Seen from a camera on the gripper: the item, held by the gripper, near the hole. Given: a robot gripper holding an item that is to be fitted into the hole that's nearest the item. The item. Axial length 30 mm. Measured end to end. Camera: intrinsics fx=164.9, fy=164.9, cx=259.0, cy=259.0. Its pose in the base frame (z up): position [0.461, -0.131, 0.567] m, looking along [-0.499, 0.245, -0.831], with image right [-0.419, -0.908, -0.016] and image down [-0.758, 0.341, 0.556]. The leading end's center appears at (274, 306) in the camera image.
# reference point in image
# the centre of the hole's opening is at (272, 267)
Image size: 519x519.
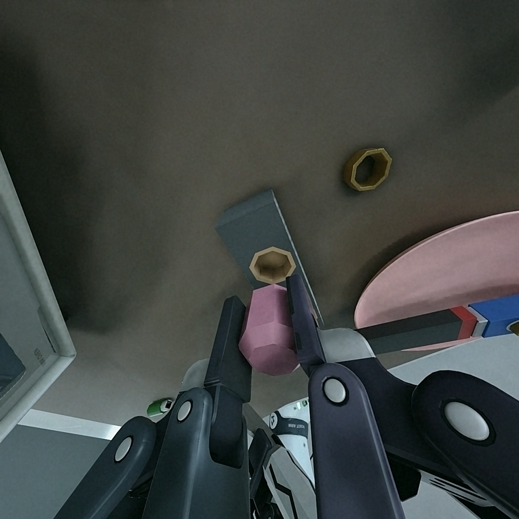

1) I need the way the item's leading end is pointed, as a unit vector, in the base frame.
[-0.16, 0.00, -0.99]
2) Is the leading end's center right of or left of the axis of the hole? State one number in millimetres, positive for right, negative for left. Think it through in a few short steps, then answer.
Leading end at (274, 306), hole at (272, 267)
Gap along the axis ≈ 50.2 mm
Pushed straight in, it lands at (270, 256)
Its miss has a component of 1.4 px left
Scale that way ≈ 1.23 px/mm
Offset = 1.4 / 1.23 = 1.1 mm
Answer: -1.1
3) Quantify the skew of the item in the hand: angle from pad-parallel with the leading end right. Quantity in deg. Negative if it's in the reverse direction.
0
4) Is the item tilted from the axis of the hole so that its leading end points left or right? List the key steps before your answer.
Leading end at (274, 306)
30 mm back along its center line: (273, 361)
If it were straight, that would be at (278, 367)
The difference has a component of 4.1 px left
At about 2.59 px/mm, that's 4.1 / 2.59 = 1.6 mm
Its back end leans asin(1.6 / 30) = 3° that way, so its leading end points right
Answer: Right
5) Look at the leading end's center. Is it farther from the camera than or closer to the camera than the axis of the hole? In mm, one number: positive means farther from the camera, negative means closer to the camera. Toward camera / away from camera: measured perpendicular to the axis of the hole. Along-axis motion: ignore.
-10.3
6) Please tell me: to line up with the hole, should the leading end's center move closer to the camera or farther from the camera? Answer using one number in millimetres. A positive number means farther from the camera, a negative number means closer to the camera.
10.3
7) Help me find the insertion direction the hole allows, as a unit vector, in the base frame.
[0.00, 0.00, -1.00]
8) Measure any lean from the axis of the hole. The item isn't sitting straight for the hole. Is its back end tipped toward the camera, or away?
Toward
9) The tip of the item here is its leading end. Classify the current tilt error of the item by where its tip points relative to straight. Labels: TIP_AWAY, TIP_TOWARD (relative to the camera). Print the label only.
TIP_AWAY
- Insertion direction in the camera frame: [0.02, -0.56, 0.83]
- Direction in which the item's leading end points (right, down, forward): [0.08, -0.43, 0.90]
